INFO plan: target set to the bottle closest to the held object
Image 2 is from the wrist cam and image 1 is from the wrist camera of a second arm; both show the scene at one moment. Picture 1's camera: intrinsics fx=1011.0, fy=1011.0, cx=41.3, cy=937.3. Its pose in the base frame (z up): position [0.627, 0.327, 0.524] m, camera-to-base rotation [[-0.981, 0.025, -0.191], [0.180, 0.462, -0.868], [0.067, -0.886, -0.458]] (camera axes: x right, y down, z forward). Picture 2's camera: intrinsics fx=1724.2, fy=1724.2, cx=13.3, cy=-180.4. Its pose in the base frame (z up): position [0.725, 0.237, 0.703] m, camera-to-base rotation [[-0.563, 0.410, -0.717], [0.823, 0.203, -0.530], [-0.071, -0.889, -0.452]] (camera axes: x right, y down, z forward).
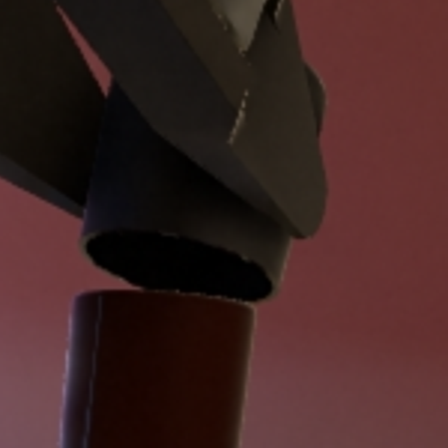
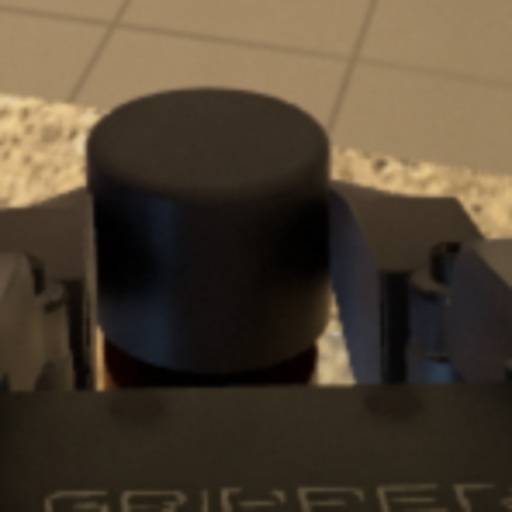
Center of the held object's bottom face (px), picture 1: [178, 269]
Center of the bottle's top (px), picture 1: [164, 301]
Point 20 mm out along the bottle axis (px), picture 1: [181, 136]
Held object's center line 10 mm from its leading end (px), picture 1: [196, 192]
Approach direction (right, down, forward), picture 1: [-0.07, 0.89, 0.46]
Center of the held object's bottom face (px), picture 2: [210, 303]
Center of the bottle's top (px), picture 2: [208, 339]
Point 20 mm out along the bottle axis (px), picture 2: [205, 218]
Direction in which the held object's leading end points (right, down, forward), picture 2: [0.05, 0.96, 0.27]
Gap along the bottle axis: 4.2 mm
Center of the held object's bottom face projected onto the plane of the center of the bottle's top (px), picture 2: [211, 328]
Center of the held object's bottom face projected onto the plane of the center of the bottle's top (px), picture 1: [175, 302]
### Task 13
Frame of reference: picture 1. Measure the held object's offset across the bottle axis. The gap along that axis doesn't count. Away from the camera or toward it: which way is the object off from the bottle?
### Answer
away
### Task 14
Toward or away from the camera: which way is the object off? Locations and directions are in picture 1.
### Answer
Away from the camera
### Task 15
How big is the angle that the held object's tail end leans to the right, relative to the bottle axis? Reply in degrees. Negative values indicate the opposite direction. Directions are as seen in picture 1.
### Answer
+8
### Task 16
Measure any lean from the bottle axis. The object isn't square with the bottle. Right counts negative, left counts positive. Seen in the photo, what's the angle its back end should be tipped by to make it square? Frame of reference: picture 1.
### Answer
8°
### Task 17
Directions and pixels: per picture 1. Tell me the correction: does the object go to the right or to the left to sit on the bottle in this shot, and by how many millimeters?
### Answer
To the left, 1.7 millimeters
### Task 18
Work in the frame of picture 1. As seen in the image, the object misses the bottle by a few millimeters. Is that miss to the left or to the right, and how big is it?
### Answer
To the right, 1.7 mm
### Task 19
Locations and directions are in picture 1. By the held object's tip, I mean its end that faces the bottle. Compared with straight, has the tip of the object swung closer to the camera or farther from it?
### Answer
closer
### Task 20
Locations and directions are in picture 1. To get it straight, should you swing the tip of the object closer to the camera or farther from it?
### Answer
farther
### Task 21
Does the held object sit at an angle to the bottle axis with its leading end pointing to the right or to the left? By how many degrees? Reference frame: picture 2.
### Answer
0°
